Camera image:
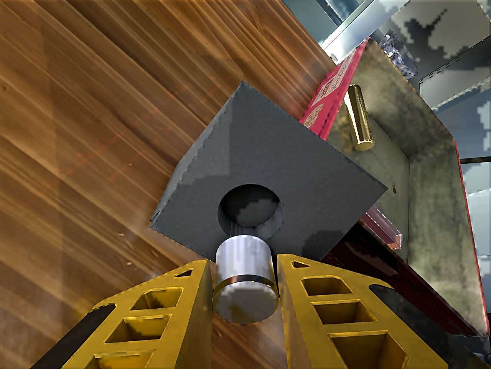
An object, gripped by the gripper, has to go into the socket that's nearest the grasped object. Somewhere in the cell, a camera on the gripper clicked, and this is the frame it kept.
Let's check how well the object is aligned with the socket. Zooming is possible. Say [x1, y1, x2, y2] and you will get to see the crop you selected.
[150, 120, 380, 350]
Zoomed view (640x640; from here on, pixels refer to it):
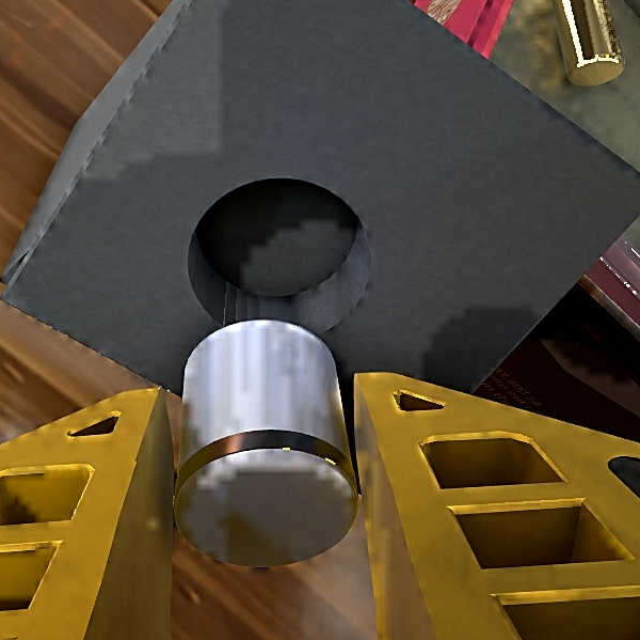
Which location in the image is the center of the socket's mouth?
(279, 264)
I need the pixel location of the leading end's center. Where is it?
(260, 372)
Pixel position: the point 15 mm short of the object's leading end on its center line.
(264, 464)
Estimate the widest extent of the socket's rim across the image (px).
183
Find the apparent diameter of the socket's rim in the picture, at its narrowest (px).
164
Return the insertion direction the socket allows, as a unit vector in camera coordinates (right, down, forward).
[-0.02, -0.35, 0.94]
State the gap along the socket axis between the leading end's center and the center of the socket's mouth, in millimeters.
2.7
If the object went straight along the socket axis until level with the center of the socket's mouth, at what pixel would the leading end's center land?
(260, 361)
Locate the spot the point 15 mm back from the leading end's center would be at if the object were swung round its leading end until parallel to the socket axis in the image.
(261, 447)
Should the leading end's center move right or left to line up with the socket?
Right
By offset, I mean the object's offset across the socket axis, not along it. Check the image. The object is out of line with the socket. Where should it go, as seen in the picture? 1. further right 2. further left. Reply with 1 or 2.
1
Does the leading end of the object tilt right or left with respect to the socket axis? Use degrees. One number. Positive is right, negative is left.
-1
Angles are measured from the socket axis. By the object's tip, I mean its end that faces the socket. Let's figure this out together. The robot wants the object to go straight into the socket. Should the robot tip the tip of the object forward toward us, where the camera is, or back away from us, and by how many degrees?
Back away from us, 12 degrees.
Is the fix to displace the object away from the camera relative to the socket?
No
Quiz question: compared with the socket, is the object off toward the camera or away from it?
Away from it
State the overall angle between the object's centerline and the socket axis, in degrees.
12
